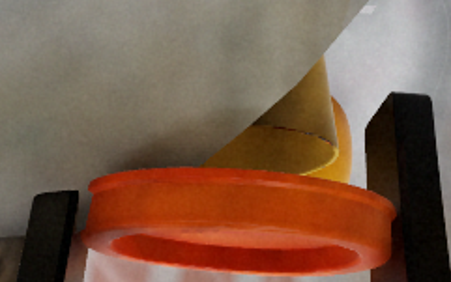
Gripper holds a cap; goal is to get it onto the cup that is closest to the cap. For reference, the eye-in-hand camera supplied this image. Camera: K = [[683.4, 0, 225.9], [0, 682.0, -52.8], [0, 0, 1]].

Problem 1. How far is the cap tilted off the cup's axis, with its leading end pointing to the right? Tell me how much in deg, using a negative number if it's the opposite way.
4

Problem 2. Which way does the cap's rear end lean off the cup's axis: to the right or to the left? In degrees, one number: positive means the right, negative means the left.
-4

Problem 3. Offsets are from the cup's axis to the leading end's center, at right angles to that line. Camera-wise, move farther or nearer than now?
Farther

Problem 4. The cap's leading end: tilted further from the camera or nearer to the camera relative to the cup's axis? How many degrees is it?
0°
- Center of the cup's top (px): (224, 159)
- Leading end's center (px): (237, 205)
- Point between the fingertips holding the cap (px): (244, 82)
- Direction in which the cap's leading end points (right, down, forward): [0.04, -0.85, 0.53]
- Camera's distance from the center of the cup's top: 14.3 cm
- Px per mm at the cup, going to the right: 5.0
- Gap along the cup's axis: 1.23 cm
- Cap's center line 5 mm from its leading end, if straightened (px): (238, 236)
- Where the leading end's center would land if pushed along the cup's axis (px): (234, 132)
